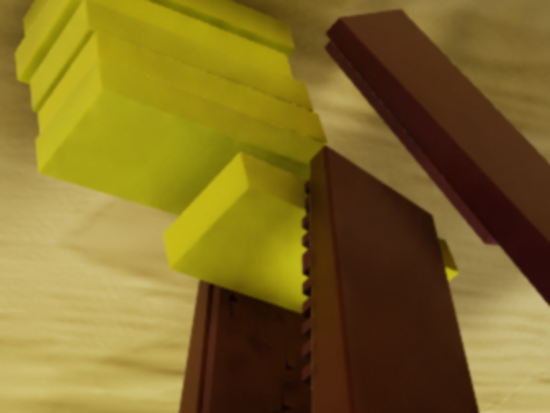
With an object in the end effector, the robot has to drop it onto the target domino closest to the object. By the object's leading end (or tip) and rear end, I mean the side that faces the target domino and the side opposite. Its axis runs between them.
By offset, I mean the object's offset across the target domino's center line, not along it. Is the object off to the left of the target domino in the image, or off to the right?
It's off to the right.
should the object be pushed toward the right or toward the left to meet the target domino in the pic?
toward the left
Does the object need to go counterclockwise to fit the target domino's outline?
Yes
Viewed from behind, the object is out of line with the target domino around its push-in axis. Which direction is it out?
Clockwise
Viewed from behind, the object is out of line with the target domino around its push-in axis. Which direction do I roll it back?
Counterclockwise
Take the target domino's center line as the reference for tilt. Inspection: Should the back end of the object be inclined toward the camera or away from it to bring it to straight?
The back end should be inclined 3.3° away from the camera.
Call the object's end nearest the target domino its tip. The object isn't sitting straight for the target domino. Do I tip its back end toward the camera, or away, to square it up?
Away
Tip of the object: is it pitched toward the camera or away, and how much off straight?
Away, 3.3°
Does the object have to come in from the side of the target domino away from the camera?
Yes
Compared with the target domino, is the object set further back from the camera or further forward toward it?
Further back
